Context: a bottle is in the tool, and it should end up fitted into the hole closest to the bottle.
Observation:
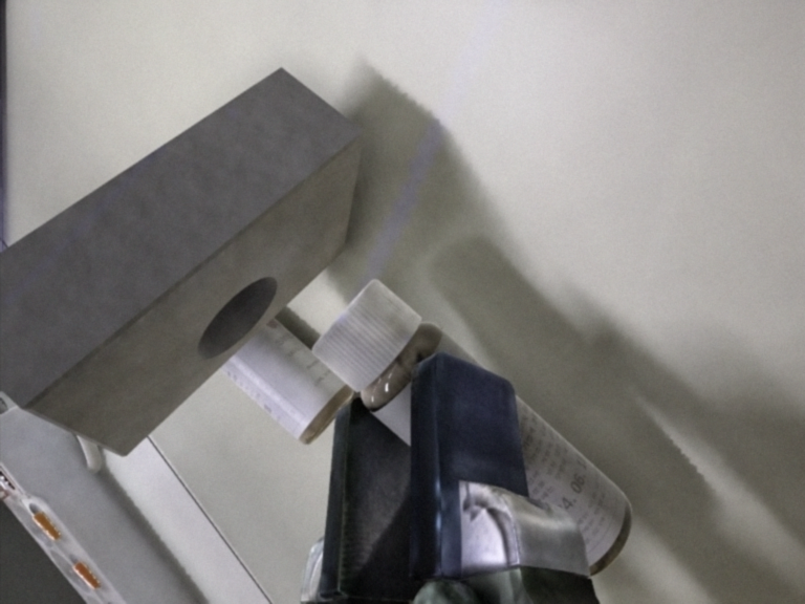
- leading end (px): (342, 313)
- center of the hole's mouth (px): (239, 318)
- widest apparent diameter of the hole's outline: 108 px
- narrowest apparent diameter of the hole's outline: 36 px
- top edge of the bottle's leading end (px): (374, 277)
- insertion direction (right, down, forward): [-0.77, -0.63, 0.12]
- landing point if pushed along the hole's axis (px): (280, 261)
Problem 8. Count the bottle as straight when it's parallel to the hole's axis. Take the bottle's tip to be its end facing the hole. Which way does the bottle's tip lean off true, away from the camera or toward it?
Toward
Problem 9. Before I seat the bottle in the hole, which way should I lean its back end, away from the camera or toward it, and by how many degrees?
Toward the camera, by 13 degrees.
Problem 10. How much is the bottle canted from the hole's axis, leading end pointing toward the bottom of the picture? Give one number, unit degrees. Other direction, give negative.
0
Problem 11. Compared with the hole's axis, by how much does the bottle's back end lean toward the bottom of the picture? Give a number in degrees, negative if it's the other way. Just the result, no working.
0
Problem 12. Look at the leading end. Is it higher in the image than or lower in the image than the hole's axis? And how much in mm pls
15.3 mm higher
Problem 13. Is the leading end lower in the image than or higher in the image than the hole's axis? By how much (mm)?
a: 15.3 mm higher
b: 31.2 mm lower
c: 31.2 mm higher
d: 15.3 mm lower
a
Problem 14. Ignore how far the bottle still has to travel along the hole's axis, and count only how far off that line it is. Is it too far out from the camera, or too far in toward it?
Too far in toward the camera, 4.9 mm.
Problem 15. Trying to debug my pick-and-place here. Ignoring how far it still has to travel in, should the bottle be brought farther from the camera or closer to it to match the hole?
Farther
